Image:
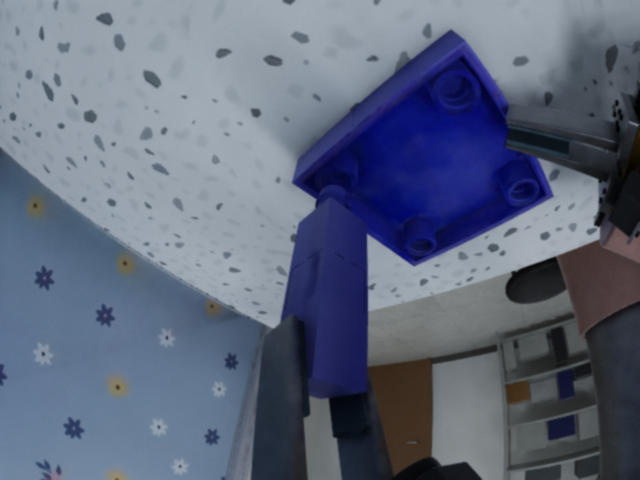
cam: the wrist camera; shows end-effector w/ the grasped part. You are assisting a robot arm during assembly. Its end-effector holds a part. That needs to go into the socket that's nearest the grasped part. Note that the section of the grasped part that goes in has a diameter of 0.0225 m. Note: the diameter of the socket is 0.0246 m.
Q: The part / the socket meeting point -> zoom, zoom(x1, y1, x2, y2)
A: zoom(230, 120, 440, 330)
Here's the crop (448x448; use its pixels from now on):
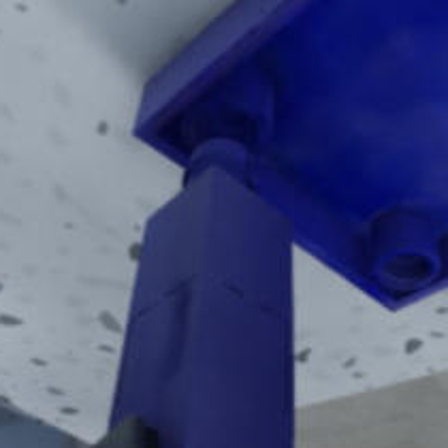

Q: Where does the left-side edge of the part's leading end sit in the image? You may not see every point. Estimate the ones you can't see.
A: (190, 160)

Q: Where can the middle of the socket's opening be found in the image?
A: (226, 134)

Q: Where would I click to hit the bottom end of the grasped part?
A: (223, 163)

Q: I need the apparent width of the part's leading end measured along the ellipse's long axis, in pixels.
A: 65

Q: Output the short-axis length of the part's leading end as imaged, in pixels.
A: 50

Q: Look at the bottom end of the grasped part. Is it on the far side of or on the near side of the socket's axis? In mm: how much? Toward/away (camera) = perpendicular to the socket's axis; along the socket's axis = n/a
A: 13 mm to the near side

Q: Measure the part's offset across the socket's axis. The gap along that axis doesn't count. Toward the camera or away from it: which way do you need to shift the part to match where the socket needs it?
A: Away

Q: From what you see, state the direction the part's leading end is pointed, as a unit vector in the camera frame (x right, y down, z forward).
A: [0.09, -0.74, 0.66]

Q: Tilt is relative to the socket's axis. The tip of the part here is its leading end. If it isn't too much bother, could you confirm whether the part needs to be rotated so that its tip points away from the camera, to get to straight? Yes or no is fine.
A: No

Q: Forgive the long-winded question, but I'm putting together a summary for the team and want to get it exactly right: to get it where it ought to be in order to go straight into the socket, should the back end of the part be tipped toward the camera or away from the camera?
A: Away

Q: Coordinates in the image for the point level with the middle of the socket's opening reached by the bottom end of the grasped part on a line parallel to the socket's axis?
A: (229, 105)

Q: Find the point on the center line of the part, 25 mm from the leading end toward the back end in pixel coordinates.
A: (218, 218)
